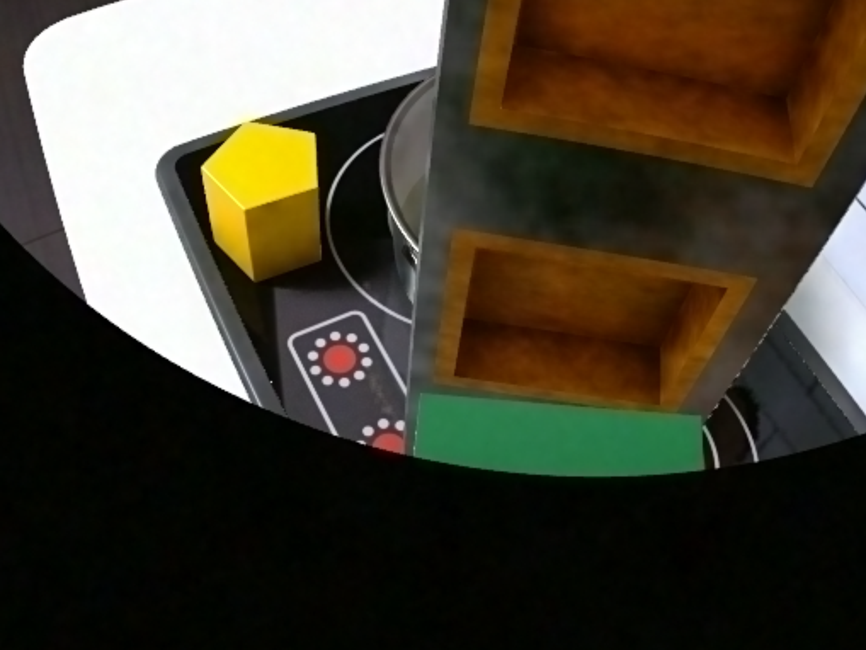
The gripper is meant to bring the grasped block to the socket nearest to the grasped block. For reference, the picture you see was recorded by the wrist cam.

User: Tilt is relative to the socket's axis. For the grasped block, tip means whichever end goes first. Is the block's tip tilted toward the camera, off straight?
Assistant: Yes.

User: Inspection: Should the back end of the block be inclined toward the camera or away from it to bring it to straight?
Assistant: The back end should be inclined 3° toward the camera.

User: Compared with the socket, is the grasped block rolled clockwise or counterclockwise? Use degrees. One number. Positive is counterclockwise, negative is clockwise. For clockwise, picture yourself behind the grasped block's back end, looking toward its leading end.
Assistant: 4

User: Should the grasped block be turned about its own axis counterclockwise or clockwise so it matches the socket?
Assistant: clockwise
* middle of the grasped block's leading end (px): [548, 457]
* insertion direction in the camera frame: [0.06, -0.84, 0.54]

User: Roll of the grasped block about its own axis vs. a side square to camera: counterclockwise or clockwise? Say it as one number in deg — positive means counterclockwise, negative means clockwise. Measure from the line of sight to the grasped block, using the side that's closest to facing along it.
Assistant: -5
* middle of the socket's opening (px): [579, 335]
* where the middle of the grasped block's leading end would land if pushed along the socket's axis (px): [558, 320]
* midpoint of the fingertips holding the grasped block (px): [544, 493]

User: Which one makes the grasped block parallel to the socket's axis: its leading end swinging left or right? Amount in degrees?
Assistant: 1 deg right

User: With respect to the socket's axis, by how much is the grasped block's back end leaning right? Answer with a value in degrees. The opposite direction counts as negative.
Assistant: 1

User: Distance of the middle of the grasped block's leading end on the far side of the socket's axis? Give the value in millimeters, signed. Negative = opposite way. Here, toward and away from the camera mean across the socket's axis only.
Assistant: -4
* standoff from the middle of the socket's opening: 25 mm

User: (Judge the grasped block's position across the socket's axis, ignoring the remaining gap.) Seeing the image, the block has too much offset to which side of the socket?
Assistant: The left

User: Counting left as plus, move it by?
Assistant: -4 mm
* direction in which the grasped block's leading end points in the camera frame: [0.03, -0.87, 0.49]
